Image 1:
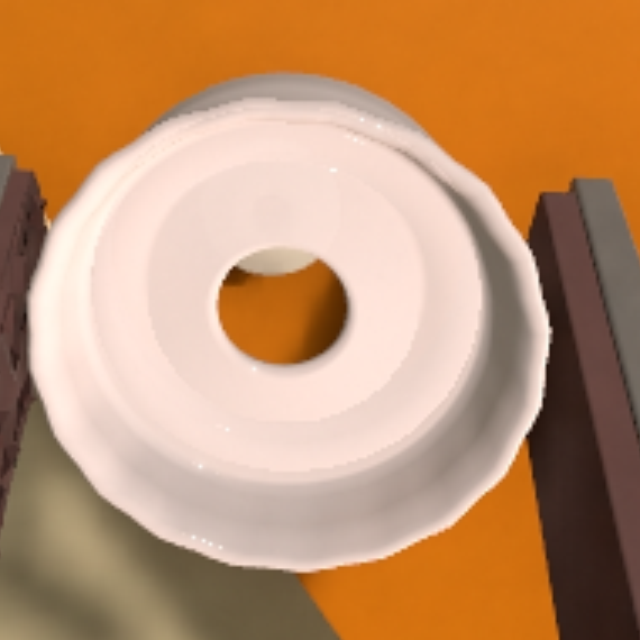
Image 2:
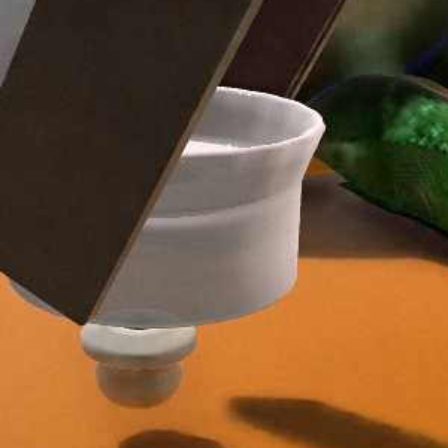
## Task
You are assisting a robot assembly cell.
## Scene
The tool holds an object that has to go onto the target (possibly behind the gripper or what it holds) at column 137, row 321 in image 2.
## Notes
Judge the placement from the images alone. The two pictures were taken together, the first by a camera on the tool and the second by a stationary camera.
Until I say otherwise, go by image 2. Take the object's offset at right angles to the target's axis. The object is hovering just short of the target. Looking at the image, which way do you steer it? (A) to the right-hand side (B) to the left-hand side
B
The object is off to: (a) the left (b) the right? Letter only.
b
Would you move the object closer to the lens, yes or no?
Yes
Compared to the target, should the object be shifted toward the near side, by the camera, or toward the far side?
Toward the near side, 0.8 mm.
